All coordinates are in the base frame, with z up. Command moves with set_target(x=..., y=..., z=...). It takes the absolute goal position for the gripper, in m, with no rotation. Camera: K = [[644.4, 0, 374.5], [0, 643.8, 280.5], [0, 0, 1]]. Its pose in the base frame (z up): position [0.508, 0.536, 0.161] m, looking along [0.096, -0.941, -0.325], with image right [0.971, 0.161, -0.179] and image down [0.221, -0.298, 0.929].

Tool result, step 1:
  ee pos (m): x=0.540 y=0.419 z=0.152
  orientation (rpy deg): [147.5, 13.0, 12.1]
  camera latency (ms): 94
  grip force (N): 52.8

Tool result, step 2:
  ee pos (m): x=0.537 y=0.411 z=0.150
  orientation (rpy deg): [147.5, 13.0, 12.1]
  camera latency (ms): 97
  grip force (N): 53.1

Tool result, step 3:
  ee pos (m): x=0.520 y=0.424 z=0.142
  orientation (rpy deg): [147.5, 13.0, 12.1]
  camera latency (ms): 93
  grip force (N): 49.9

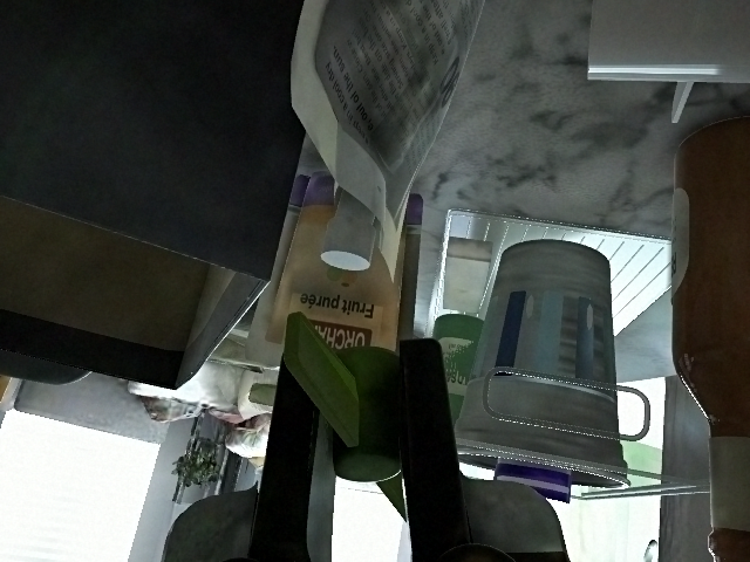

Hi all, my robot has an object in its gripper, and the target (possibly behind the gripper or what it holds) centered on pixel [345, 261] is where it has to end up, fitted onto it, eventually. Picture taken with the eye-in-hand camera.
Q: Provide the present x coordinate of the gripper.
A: 0.520 m
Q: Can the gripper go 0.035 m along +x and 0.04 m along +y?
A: set_target(x=0.555, y=0.464, z=0.142)
